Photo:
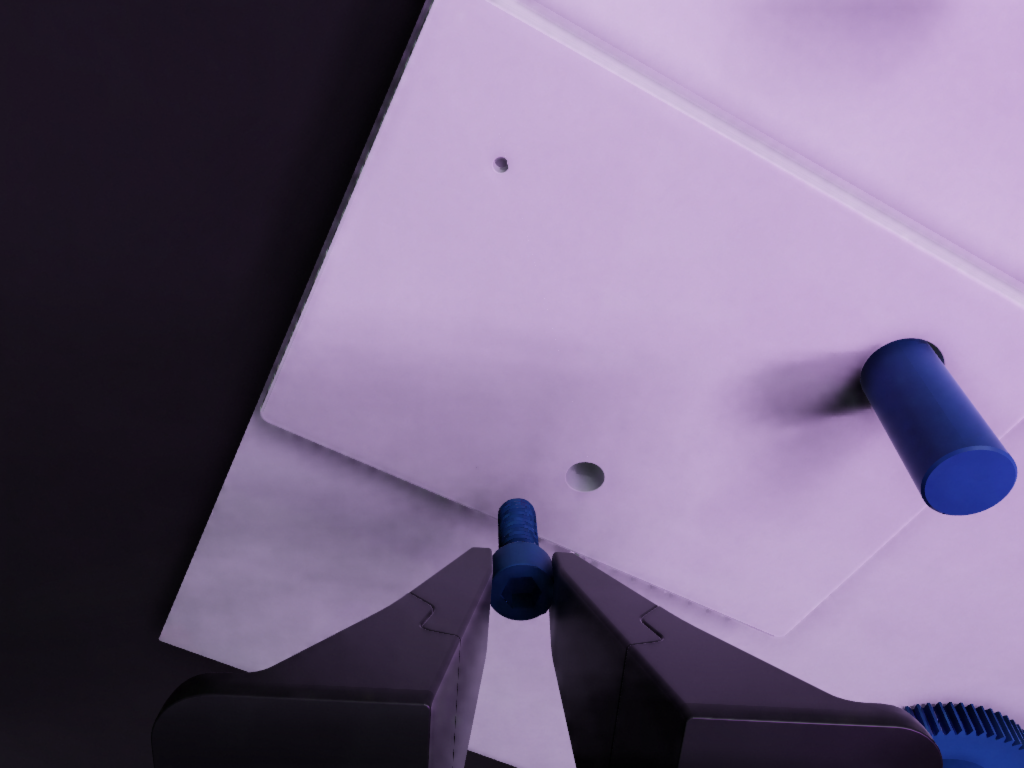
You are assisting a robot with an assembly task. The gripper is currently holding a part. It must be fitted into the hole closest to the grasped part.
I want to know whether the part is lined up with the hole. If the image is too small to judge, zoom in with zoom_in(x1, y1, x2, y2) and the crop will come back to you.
zoom_in(370, 360, 630, 620)
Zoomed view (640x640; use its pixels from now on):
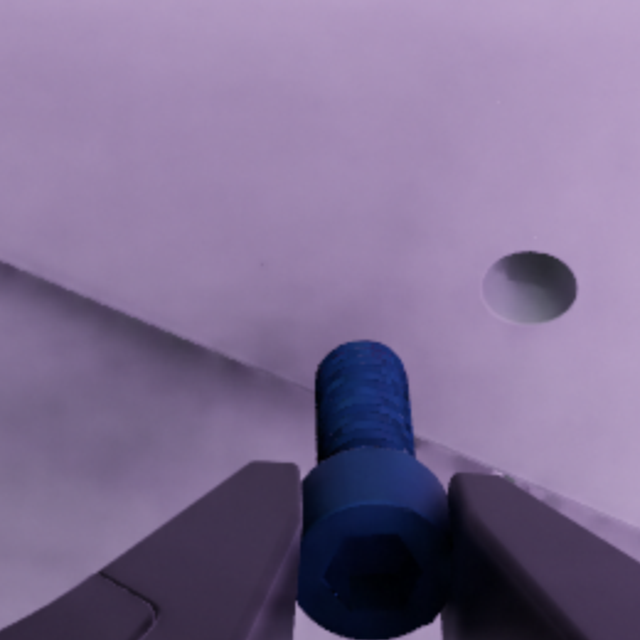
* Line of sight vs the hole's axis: 39.7°
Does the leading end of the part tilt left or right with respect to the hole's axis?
Left
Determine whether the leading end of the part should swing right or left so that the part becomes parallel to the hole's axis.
Right
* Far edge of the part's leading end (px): [361, 420]
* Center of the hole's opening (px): [529, 289]
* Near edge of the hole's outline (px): [531, 252]
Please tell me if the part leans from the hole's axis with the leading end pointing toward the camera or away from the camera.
Away
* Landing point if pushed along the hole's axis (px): [370, 255]
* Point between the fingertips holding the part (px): [386, 508]
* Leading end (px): [361, 380]
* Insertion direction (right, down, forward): [0.06, -0.55, 0.84]
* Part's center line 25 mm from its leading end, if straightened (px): [344, 597]
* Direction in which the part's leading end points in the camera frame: [-0.04, -0.38, 0.92]
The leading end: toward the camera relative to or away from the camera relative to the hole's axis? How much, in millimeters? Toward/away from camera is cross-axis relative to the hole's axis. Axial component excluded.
Toward, 3.7 mm
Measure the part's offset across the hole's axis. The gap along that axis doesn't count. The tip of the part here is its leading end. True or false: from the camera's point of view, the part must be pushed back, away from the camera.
True
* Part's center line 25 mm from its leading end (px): [374, 550]
